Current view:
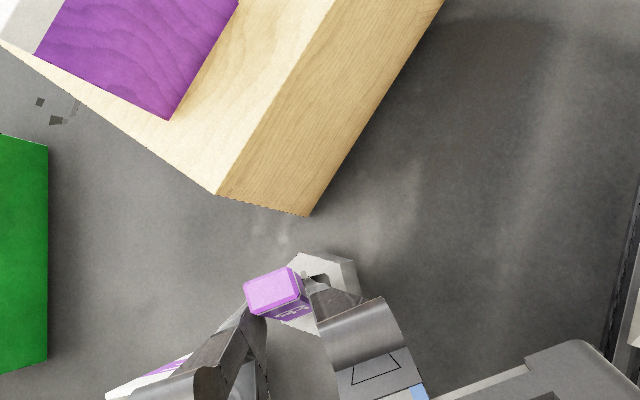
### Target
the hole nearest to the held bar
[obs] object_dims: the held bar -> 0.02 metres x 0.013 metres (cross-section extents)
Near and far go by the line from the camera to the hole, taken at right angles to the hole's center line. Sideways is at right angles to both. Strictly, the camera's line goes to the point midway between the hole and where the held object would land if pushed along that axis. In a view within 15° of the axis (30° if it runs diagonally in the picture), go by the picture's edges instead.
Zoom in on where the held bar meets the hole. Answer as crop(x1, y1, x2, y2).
crop(220, 230, 390, 400)
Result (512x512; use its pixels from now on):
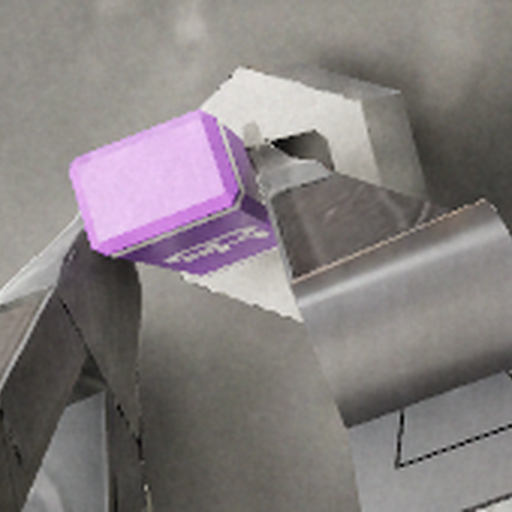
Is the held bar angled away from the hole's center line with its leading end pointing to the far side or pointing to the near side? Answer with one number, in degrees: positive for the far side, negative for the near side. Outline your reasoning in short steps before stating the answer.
Leading end at (242, 223)
50 mm back along its center line: (176, 191)
If it were straight, that would be at (139, 274)
The difference has a component of 61.5 px to the near side
At about 6.97 px/mm, that's 61.5 / 6.97 = 8.8 mm
Its tail end leans asin(8.8 / 50) = 10° that way, so its leading end points to the far side
Answer: 10
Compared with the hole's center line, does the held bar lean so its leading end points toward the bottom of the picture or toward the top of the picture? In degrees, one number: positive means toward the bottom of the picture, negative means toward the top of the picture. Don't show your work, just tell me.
9
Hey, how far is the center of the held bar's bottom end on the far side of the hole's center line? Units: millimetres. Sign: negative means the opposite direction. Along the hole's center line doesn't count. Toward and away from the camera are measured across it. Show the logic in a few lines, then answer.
Leading end at (242, 223), hole at (271, 191)
Gap along the axis ≈ 4.6 mm
Pushed straight in, it lands at (250, 220)
Its miss has a component of 30.5 px to the far side
Scale that way ≈ 5.42 px/mm
Offset = 30.5 / 5.42 = 5.6 mm
Answer: 5.6
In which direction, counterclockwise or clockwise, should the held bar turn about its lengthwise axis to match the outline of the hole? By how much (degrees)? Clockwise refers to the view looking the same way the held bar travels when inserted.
8 degrees clockwise
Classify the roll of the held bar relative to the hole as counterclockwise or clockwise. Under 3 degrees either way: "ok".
Counterclockwise
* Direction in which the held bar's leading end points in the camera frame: [0.14, 0.32, 0.94]
